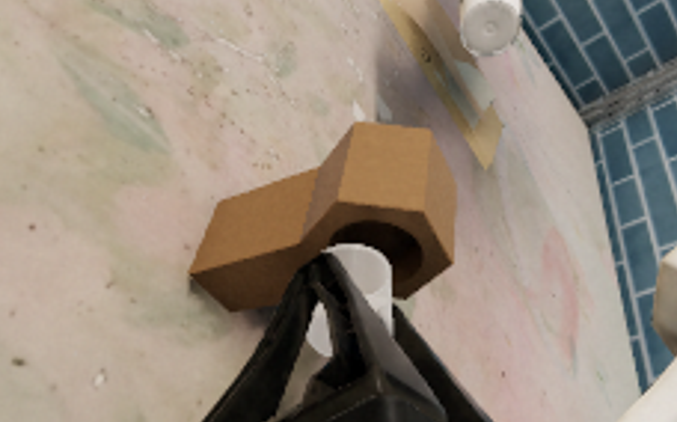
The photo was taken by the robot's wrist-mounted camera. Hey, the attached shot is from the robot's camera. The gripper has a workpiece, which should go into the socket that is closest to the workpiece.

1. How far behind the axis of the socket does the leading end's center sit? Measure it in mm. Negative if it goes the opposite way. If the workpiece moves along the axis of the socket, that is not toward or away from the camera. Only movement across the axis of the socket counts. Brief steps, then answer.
Leading end at [350, 273], socket at [374, 255]
Gap along the axis ≈ 7.4 mm
Pushed straight in, it lands at [354, 256]
Its miss has a component of 4.5 px away from the viewer
Scale that way ≈ 2.02 px/mm
Offset = 4.5 / 2.02 = 2.2 mm
So: 2.2
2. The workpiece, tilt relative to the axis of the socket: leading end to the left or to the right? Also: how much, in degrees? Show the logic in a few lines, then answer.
Leading end at [350, 273]
10 mm back along its center line: [350, 296]
If it were straight, that would be at [346, 298]
The difference has a component of 3.7 px to the right
At about 3.26 px/mm, that's 3.7 / 3.26 = 1.1 mm
Its tail end leans asin(1.1 / 10) = 6° that way, so its leading end points to the left
So: left, 6°
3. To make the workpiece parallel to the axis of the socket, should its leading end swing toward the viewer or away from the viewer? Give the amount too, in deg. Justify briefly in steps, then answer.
If it were straight, the workpiece would be seen about 51° from end-on
It's seen about 45° from end-on
Its tail end leans 51 - 45 = 6° toward the viewer, so its leading end points away from the viewer
So: toward, 6°
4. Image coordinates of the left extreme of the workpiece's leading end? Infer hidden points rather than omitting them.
[310, 269]
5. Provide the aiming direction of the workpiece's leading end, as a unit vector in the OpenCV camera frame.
[0.02, -0.72, 0.70]
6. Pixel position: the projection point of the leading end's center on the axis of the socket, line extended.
[372, 272]
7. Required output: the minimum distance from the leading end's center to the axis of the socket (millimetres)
7.0 mm
